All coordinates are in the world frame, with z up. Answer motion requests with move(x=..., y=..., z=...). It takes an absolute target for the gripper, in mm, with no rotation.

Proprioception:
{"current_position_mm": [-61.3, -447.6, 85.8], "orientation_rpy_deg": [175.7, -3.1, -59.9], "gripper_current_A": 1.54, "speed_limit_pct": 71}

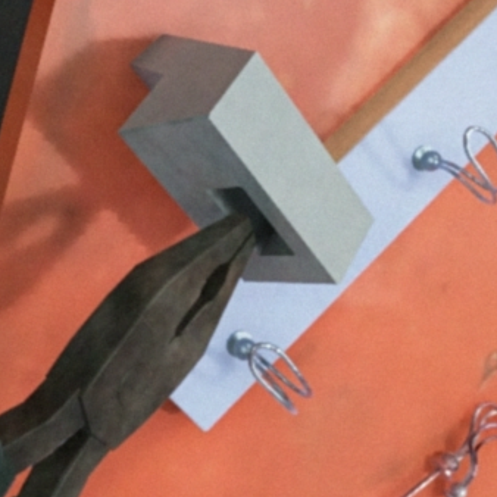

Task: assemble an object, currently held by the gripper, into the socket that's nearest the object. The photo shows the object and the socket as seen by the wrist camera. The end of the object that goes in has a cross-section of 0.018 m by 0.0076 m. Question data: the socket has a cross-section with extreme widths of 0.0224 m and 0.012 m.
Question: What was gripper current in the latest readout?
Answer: 1.54 A
